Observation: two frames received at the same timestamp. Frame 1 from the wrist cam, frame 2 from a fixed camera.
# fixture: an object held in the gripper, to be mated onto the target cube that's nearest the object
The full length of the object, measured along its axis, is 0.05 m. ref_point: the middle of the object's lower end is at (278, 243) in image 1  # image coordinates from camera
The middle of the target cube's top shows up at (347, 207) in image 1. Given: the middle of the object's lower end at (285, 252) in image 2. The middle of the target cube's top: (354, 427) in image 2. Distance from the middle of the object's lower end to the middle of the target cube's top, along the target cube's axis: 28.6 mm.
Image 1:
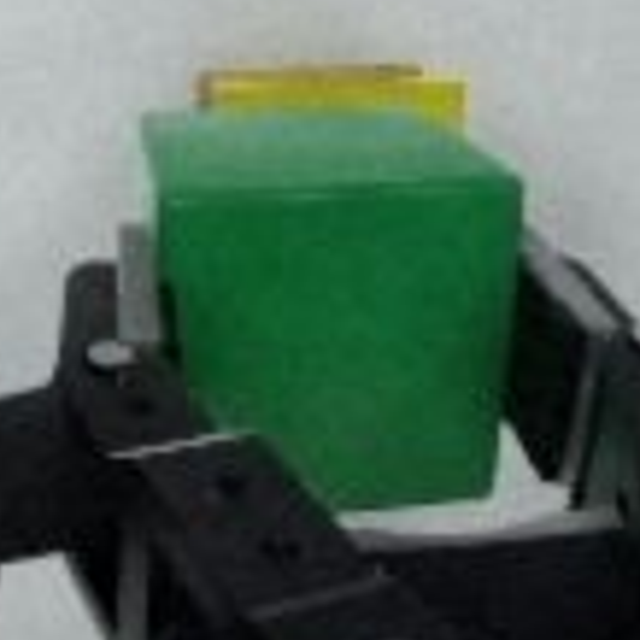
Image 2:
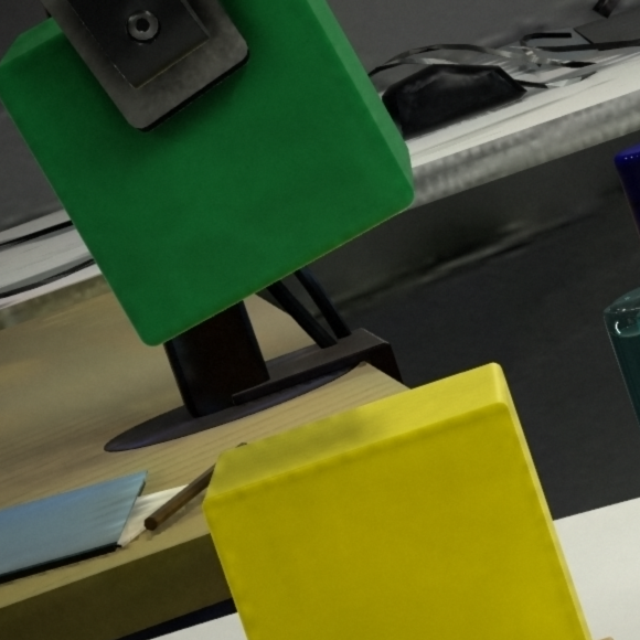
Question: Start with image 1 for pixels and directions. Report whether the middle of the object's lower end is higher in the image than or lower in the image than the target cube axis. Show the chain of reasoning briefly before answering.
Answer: Leading end at (278, 243), target cube at (347, 207)
Gap along the axis ≈ 28.6 mm
Pushed straight on, it lands at (263, 222)
Its miss has a component of 14.7 px down in the image
Scale that way ≈ 5.01 px/mm
Offset = 14.7 / 5.01 = 2.9 mm
Answer: Lower
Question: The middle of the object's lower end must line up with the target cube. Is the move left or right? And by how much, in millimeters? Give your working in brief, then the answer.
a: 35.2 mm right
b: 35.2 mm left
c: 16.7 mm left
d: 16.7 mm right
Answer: Leading end at (278, 243), target cube at (347, 207)
Gap along the axis ≈ 28.6 mm
Pushed straight on, it lands at (263, 222)
Its miss has a component of 83.4 px left
Scale that way ≈ 4.99 px/mm
Offset = 83.4 / 4.99 = 16.7 mm
Answer: d
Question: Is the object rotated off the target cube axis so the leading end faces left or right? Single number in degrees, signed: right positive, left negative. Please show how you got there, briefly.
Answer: Leading end at (278, 243)
50 mm back along its center line: (344, 362)
If it were straight, that would be at (317, 298)
The difference has a component of 29.9 px right
At about 7.51 px/mm, that's 29.9 / 7.51 = 4.0 mm
Its tail end leans asin(4.0 / 50) = 5° that way, so its leading end points left
Answer: -5
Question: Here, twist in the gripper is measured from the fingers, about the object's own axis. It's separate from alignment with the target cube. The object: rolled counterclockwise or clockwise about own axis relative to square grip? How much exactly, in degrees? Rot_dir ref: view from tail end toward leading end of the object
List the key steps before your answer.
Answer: Across its leading end, its midline runs from (137, 248) to (412, 237)
Square in the fingers, that would run from (137, 245) to (412, 239)
So it's rolled about 1° counterclockwise
Answer: Counterclockwise, 1°
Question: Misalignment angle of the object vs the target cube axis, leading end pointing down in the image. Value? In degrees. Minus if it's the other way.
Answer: -10
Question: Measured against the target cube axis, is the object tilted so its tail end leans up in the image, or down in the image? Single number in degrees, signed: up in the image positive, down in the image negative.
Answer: -10
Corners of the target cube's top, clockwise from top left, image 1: (220, 85), (465, 78), (466, 323), (224, 334)
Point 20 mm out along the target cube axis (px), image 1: (364, 219)
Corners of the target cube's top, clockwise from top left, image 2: (214, 453), (499, 358), (506, 400), (197, 502)
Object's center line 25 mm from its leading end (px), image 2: (209, 119)
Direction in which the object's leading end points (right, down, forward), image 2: [0.48, 0.85, 0.19]
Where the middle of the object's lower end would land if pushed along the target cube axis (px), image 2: (342, 417)
